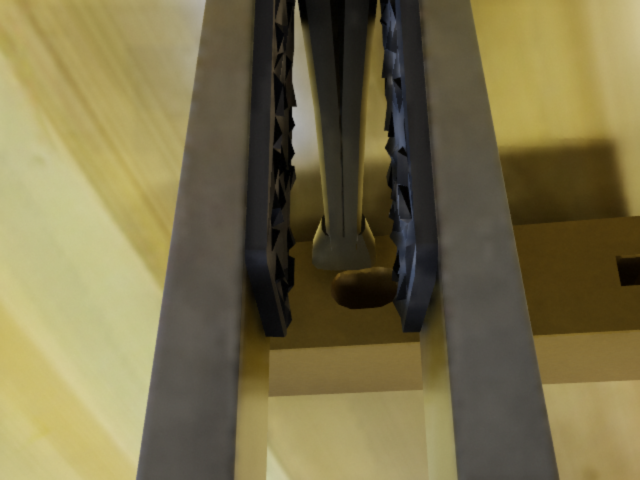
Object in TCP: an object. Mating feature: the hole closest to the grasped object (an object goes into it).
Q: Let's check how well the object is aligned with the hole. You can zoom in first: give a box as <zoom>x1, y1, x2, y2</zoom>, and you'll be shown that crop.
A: <zoom>180, 90, 460, 370</zoom>
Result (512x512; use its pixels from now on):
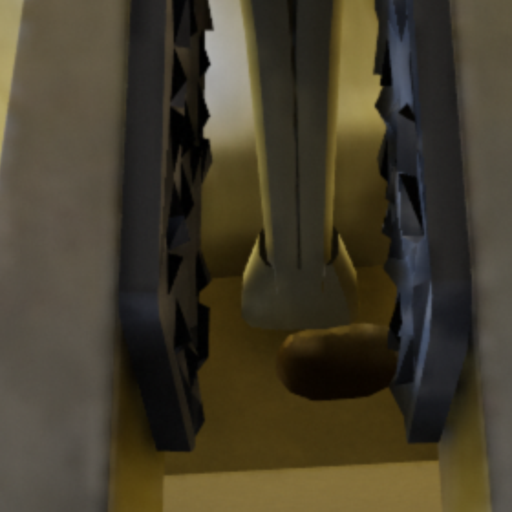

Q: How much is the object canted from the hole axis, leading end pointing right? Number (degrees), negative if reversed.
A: -11

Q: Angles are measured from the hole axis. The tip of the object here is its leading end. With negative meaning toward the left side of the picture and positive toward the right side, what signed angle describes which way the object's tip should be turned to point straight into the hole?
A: +11°

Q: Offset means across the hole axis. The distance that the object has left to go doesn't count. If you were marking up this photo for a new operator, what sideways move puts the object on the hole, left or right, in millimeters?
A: Right, 2.5 mm

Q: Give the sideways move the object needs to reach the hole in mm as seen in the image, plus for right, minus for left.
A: +2.5 mm

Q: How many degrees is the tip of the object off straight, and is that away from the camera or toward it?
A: 10°, toward the camera

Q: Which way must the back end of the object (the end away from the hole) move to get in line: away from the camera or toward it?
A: Toward it

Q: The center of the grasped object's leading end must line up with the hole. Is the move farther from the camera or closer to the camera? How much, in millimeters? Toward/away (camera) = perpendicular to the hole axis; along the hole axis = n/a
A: Closer, 5.4 mm

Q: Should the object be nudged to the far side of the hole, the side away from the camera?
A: No

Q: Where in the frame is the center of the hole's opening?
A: x=340, y=361

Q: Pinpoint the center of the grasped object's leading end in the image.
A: x=300, y=315

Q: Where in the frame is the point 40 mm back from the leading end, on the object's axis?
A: x=294, y=52

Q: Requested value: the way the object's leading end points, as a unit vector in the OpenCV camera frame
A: [0.04, 0.61, 0.79]

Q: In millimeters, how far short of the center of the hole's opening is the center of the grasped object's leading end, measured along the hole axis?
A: 3.4 mm

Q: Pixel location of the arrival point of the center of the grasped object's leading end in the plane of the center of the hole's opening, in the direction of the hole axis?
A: x=304, y=327
